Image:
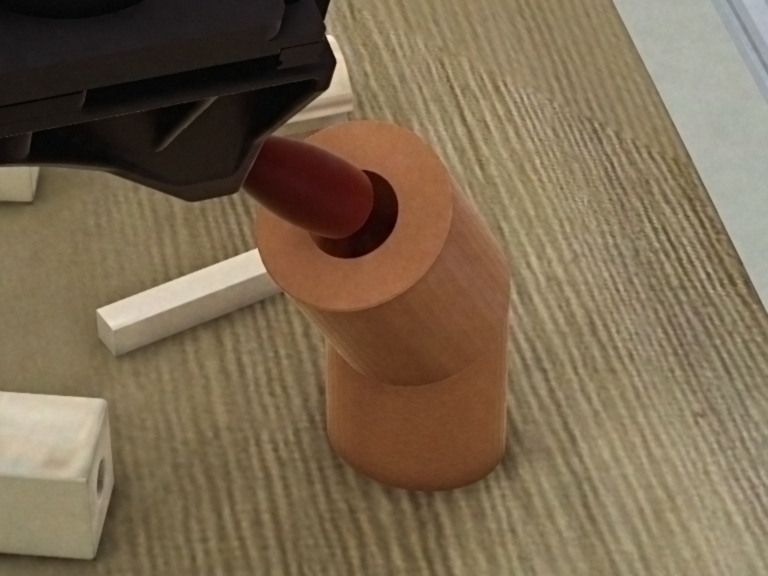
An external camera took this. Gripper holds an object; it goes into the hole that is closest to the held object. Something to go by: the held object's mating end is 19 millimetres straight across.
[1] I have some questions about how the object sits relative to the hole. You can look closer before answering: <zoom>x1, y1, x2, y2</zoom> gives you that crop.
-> <zoom>230, 60, 450, 280</zoom>
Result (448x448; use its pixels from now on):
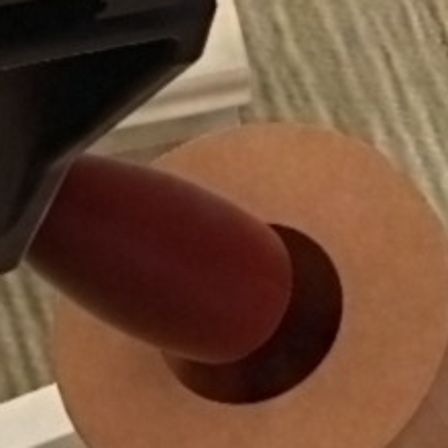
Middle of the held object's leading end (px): (228, 290)
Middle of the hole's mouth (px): (249, 313)
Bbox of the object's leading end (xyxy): [162, 216, 295, 365]
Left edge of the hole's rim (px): (155, 324)
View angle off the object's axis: 35°
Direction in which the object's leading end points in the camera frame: [0.50, 0.23, 0.83]
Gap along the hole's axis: 7 mm
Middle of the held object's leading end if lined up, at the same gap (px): (231, 290)
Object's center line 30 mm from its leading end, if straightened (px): (146, 187)
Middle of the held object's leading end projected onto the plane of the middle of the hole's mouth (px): (246, 312)

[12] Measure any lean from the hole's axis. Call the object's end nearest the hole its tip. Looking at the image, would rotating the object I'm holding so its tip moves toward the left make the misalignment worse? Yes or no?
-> No

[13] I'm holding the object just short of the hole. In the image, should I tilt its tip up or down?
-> Down

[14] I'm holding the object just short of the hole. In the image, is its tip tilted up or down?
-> Up
